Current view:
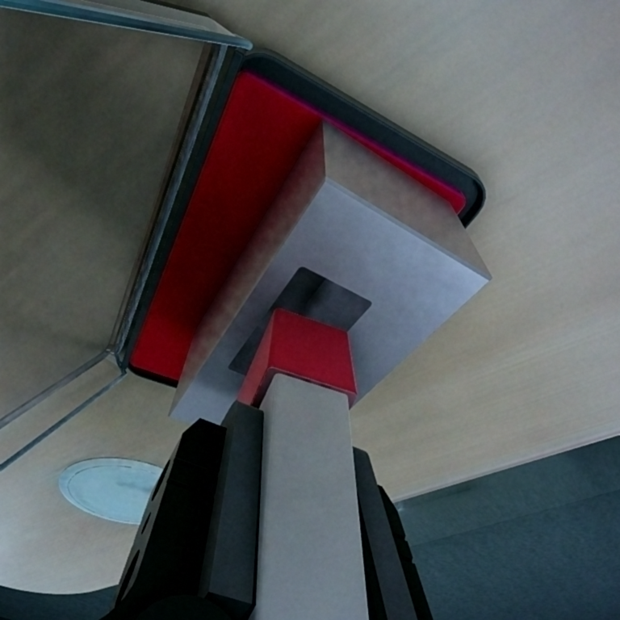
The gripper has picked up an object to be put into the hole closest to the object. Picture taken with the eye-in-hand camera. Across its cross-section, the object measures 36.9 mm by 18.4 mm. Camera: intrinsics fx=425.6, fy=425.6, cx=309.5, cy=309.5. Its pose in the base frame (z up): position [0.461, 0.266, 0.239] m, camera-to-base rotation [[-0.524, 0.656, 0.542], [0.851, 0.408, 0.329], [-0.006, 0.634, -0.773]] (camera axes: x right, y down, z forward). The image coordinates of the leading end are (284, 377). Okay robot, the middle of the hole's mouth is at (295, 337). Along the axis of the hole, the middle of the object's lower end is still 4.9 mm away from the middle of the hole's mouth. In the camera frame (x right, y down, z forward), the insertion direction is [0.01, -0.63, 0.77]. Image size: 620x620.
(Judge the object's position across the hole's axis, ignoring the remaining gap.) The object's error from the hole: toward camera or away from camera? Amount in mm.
Away from camera, 9 mm.
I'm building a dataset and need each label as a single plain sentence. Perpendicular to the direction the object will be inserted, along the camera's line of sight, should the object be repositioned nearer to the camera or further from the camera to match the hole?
It should be repositioned nearer to the camera.
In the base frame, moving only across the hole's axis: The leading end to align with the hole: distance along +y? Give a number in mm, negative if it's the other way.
-3
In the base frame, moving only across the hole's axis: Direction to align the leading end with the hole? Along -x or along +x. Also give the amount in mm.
9 mm -x
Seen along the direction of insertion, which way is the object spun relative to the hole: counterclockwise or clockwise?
It's spun counterclockwise.
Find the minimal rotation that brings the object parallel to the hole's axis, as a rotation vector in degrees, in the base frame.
[-4, 8, 0]
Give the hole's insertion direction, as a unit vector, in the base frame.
[0.00, 0.00, -1.00]
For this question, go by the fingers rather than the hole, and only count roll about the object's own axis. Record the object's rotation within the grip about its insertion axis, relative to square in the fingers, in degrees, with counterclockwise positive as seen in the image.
+7°
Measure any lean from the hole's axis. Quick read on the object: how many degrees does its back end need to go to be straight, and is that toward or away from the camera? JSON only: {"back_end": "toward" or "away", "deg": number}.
{"back_end": "away", "deg": 9}
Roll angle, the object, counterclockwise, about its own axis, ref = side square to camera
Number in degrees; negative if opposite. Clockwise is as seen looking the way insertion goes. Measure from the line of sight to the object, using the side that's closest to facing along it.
-18
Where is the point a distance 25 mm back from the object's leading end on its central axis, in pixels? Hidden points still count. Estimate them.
(279, 457)
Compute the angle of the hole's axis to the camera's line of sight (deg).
43
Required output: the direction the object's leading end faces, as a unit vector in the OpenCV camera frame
[-0.01, -0.50, 0.87]
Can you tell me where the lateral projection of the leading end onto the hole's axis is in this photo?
(294, 351)
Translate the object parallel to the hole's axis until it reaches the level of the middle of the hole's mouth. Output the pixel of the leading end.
(285, 363)
